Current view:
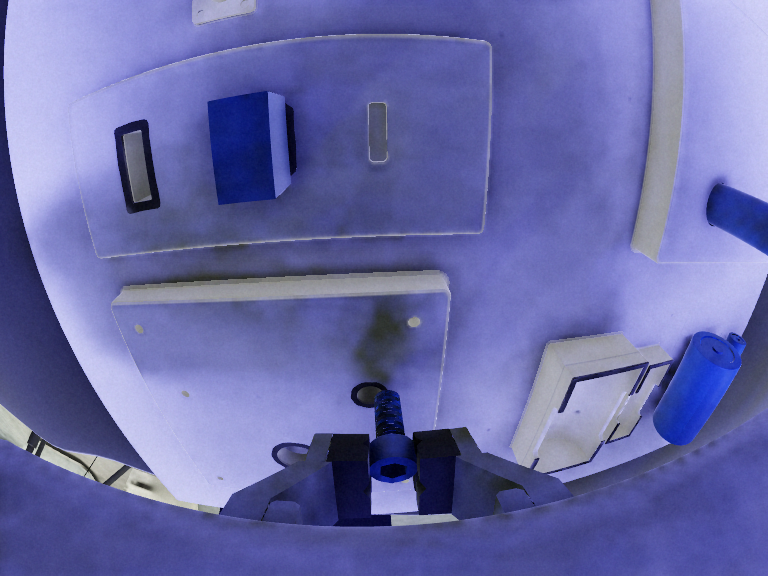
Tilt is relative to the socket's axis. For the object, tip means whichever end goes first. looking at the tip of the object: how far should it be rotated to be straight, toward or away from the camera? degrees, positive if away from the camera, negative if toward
-2°

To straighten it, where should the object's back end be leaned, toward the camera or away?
It should be leaned away from the camera.

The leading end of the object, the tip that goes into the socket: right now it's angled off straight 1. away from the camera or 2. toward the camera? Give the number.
1

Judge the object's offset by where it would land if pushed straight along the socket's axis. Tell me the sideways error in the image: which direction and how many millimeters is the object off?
Right, 5.4 mm

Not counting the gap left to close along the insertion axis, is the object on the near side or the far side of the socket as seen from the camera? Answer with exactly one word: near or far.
near

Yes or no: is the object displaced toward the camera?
Yes
